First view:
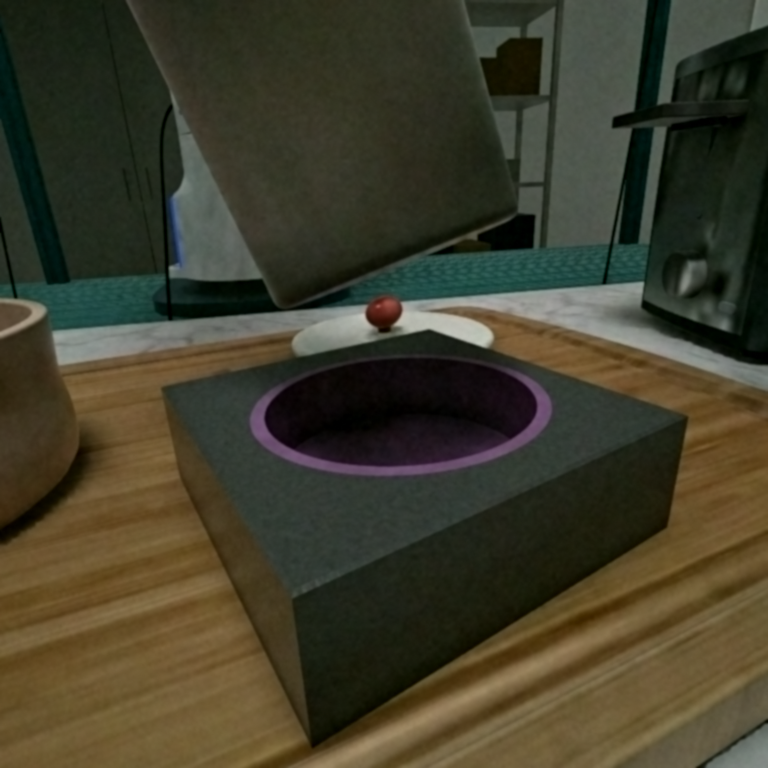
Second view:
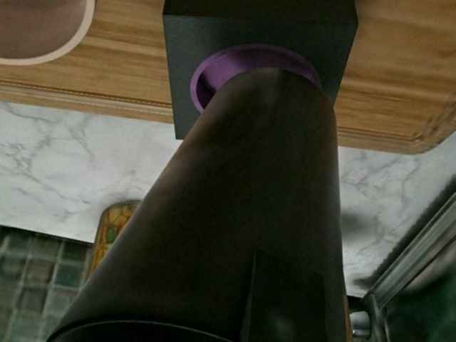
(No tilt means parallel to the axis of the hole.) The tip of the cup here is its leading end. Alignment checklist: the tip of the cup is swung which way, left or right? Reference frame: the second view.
right
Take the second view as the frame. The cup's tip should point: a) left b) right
a
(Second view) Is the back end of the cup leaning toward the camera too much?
Yes
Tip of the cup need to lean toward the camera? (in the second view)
Yes
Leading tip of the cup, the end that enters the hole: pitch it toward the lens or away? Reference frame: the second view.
Toward the lens
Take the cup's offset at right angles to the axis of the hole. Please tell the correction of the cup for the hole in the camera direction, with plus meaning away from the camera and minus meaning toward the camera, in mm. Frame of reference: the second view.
+11.6 mm
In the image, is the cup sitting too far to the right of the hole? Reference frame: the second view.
Yes
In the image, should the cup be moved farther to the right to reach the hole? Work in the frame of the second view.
No
